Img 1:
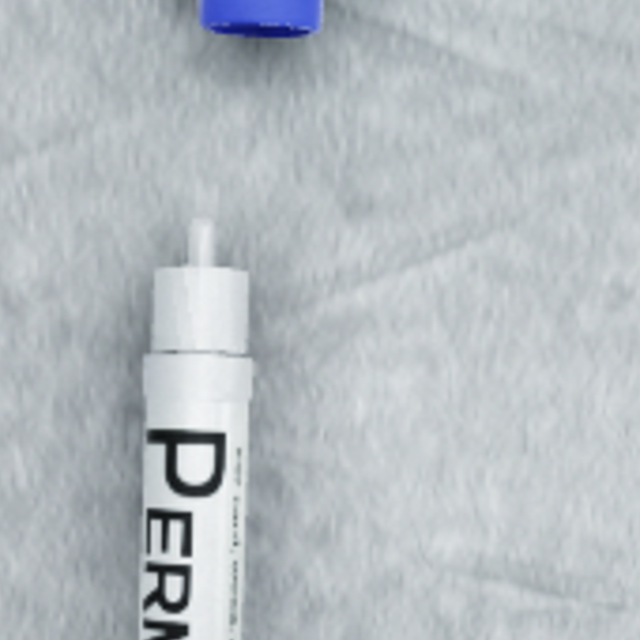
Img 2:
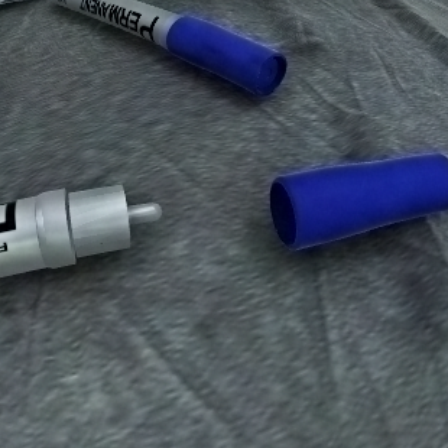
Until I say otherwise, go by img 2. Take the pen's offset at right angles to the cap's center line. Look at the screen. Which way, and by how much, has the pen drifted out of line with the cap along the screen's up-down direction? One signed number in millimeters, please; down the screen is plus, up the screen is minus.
-6.7 mm

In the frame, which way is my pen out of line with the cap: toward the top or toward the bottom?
top

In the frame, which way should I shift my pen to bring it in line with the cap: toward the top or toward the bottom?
bottom

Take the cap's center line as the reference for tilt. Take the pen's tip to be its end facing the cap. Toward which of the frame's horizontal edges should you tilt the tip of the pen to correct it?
Toward the top edge

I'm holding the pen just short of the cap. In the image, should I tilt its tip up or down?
Up

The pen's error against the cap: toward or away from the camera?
Away

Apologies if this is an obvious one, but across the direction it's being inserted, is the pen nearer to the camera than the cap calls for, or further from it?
further

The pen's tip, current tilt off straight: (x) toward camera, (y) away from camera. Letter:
y

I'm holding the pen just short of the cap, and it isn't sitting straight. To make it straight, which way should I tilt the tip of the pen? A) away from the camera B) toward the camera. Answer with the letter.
B

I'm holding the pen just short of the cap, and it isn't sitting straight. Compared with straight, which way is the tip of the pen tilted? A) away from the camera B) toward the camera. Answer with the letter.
A
